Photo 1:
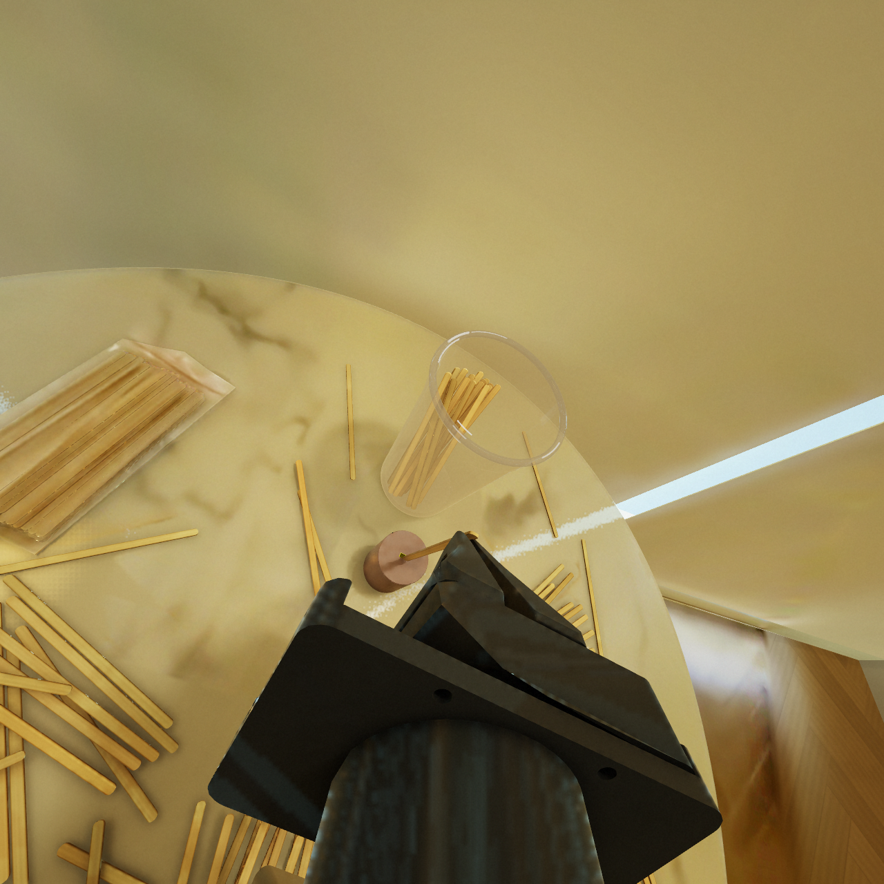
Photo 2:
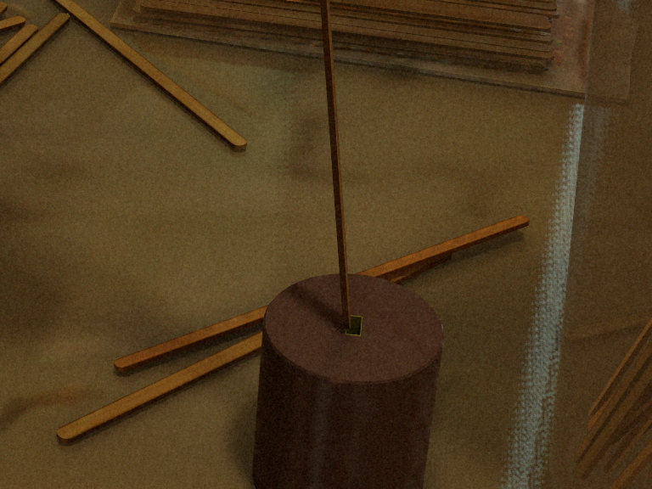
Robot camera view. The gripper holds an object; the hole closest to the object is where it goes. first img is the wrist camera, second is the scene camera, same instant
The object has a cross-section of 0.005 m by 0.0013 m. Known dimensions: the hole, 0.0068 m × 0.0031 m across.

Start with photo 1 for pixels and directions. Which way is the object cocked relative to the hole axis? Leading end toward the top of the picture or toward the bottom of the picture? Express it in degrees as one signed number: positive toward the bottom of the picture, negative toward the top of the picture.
-7.0
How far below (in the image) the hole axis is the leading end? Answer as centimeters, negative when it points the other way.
0.18
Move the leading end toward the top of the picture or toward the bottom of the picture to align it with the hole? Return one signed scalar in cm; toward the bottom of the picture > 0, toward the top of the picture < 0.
-0.18
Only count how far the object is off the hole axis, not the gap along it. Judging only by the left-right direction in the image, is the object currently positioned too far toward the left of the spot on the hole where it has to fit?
No
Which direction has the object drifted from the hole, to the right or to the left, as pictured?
It has drifted to the right.
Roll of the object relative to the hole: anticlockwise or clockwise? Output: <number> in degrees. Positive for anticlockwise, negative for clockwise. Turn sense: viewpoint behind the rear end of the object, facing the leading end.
-0.9
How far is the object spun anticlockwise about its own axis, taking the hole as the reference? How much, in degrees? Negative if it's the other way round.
-0.9
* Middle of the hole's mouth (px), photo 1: (404, 556)
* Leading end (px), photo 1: (404, 559)
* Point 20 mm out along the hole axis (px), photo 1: (413, 550)
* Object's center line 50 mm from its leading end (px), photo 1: (423, 552)
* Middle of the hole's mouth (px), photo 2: (354, 325)
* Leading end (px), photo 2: (347, 327)
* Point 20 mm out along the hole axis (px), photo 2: (362, 252)
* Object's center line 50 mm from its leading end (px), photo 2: (333, 130)
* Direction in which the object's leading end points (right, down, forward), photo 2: [0.06, 0.85, 0.52]
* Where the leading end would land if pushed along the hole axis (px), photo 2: (347, 328)
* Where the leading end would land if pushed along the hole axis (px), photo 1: (404, 559)
